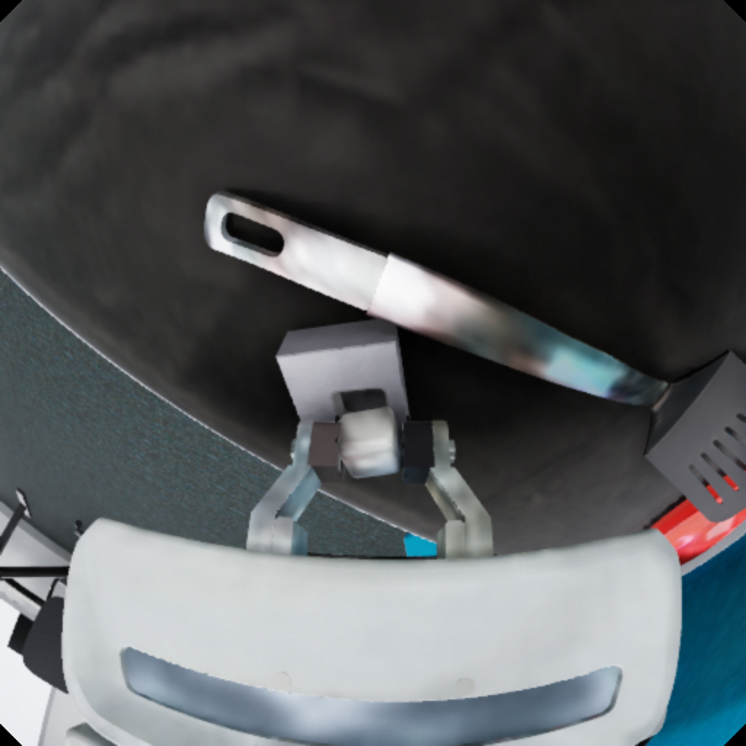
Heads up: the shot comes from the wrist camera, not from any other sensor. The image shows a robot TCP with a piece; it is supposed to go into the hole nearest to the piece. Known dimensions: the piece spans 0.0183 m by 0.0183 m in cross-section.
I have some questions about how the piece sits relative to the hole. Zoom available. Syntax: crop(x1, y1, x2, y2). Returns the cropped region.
crop(280, 340, 430, 490)
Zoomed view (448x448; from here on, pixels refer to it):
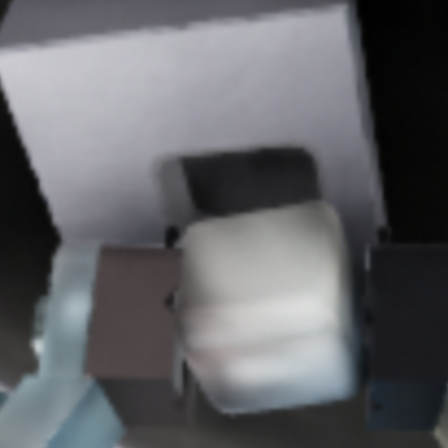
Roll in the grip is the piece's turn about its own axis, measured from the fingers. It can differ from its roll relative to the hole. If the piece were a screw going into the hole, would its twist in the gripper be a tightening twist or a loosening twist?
It would be a loosening twist of 14 degrees.
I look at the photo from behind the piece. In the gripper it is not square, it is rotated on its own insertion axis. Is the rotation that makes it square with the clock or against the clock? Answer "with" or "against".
with
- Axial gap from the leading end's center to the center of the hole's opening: 0.004 m
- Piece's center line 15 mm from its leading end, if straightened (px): (270, 344)
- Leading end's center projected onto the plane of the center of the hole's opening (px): (277, 225)
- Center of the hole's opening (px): (246, 211)
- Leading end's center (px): (276, 250)
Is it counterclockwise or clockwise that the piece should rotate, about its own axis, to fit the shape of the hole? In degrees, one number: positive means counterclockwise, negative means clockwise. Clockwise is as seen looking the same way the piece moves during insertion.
-6
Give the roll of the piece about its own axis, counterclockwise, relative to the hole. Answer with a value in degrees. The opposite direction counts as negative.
6
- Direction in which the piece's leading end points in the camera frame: [0.03, -0.64, 0.77]
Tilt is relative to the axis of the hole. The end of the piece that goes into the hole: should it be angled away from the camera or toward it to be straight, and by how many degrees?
Away from the camera, 4°
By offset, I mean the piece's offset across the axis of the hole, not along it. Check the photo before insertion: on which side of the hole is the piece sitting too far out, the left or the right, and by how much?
The right, 4 mm
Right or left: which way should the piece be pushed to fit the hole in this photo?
It should be pushed to the left.
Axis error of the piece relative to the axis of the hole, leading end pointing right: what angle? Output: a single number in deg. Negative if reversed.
-1
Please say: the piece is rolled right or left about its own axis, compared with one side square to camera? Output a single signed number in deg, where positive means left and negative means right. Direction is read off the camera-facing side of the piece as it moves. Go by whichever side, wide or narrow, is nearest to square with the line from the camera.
18
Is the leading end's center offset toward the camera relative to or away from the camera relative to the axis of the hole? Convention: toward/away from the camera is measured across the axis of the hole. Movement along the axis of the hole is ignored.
Away
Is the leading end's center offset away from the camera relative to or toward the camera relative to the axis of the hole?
Away
